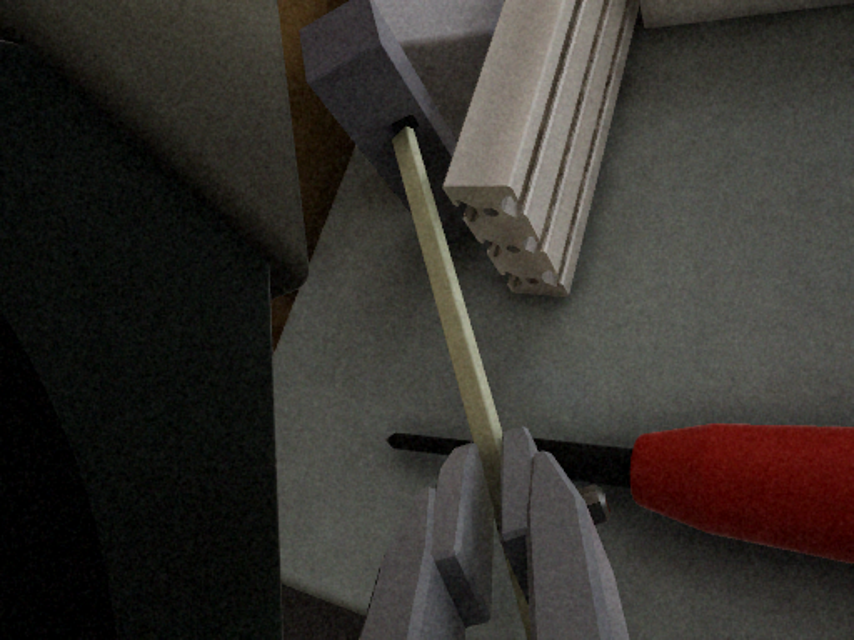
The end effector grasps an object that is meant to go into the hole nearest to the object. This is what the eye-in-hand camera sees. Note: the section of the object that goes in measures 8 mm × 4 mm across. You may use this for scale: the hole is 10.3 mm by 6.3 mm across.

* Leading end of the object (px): (402,134)
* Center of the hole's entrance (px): (402,126)
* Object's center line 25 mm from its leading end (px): (418,192)
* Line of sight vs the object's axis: 48°
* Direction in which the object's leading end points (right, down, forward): [-0.23, -0.87, 0.44]
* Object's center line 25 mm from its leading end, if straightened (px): (415,187)
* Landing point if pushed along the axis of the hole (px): (401,129)
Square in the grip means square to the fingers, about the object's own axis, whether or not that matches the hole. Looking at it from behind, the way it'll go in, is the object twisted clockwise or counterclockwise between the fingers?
counterclockwise
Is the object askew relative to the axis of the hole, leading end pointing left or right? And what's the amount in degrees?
Left, 1°
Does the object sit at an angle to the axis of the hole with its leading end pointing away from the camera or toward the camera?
Toward
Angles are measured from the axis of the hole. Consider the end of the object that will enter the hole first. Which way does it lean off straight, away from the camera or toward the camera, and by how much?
Toward the camera, 6°
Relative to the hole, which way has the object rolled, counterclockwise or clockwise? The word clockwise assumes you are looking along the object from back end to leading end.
Counterclockwise
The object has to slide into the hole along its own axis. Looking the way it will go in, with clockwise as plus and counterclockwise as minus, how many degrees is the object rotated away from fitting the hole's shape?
-24°
